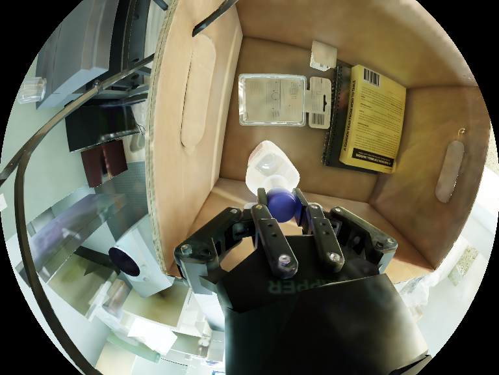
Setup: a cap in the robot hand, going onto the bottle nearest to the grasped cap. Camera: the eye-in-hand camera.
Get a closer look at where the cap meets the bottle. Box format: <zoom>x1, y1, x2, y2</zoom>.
<zoom>230, 150, 330, 250</zoom>
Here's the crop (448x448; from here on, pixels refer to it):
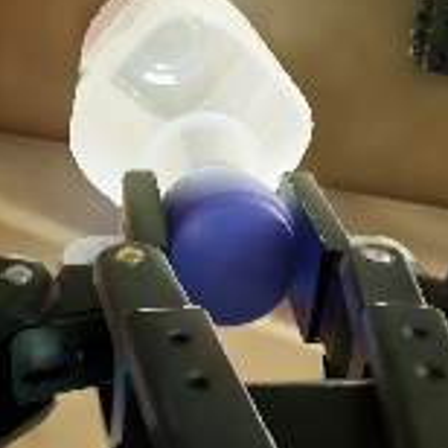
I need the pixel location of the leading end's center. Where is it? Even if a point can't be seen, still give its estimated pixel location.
[215, 229]
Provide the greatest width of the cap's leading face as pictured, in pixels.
132 px
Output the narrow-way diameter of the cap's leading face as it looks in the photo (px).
123 px
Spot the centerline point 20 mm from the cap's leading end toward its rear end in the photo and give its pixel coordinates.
[230, 260]
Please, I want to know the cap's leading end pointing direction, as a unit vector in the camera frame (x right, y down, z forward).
[0.01, -0.23, 0.97]
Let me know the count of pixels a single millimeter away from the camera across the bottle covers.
3.8
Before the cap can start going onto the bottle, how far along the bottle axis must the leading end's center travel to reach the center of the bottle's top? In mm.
13.9 mm
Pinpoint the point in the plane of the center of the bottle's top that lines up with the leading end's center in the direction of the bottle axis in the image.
[208, 202]
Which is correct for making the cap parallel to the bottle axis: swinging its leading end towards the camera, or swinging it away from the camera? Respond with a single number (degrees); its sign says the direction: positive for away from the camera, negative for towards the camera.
-8.7
